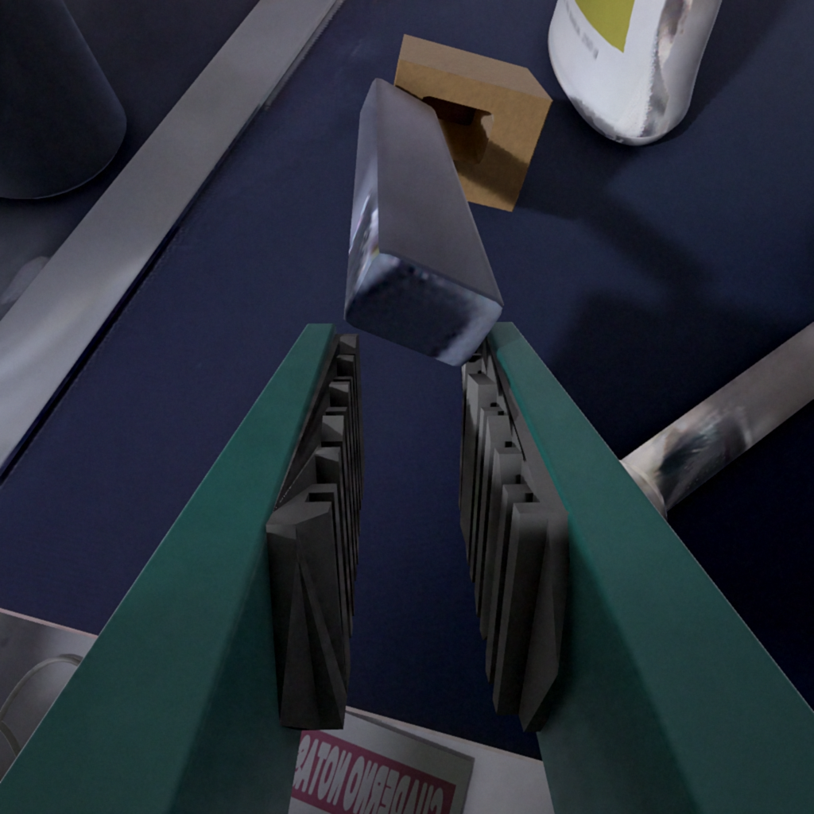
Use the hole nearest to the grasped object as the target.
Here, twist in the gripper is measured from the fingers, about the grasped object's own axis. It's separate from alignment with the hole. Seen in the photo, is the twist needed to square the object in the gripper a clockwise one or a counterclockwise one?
It's a counterclockwise twist.
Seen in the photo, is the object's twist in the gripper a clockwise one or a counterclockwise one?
It's a clockwise twist.
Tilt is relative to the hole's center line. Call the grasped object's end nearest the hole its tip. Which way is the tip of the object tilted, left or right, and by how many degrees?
Left, 4 degrees
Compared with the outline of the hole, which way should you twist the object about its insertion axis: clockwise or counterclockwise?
Twist it counterclockwise.
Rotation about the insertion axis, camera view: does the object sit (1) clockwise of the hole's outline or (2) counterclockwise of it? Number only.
1
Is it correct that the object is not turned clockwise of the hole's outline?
No
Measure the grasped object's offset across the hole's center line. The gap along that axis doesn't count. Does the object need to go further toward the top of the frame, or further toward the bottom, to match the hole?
Further toward the bottom
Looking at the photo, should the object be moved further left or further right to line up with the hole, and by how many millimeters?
Further right, 13 mm
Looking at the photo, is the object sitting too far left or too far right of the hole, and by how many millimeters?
Too far left, 13 mm
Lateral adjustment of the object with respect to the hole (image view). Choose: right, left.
Right
